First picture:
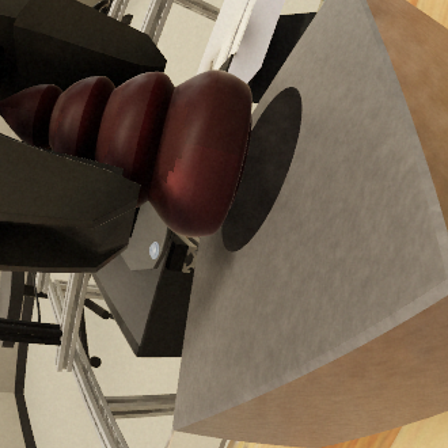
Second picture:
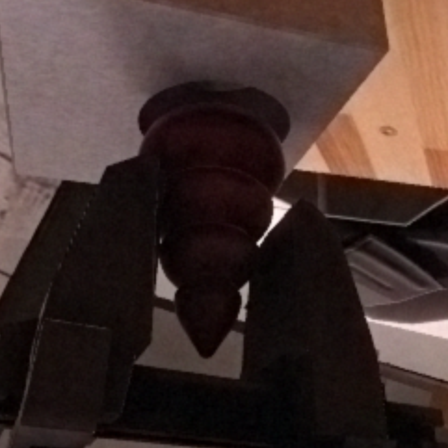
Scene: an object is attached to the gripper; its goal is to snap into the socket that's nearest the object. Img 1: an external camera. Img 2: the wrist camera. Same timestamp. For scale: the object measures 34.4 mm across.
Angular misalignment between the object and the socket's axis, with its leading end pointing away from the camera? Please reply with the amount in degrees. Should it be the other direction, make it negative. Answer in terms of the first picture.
-4
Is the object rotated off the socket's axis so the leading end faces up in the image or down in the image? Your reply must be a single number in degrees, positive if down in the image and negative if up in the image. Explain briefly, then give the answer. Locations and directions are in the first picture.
Leading end at (236, 161)
50 mm back along its center line: (7, 108)
If it were straight, that would be at (12, 72)
The difference has a component of 35.5 px down in the image
At about 4.94 px/mm, that's 35.5 / 4.94 = 7.2 mm
Its tail end leans asin(7.2 / 50) = 8° that way, so its leading end points up in the image
=> -8
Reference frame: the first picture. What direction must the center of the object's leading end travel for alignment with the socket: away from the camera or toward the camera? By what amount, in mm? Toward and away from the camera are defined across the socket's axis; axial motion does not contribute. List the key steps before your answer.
The first picture: leading end at (236, 161), socket at (257, 167)
The second picture: leading end at (212, 143), socket at (214, 127)
Let g be the gap along the axis, d the offset away from the first picture's camera, and s the offset downward in the first picture
s ≈ 0.4 mm
In the first picture it looks 4.4 mm out along the axis: 0.96 g + 0.28 d = 4.4
In the second picture it looks -0.4 mm across the axis (right is positive): 0.88 d - 0.47 s = -0.4
Solving: g = 4.7 mm, d = -0.2 mm
=> away, 0.2 mm
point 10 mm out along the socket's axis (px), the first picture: (213, 150)
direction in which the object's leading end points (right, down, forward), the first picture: [0.95, 0.22, 0.24]
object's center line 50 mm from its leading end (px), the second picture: (206, 344)
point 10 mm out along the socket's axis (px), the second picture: (214, 163)
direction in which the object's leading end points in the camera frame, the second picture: [-0.01, -0.82, 0.57]
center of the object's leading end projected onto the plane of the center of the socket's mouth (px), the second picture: (213, 126)
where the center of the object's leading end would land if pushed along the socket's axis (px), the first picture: (256, 169)
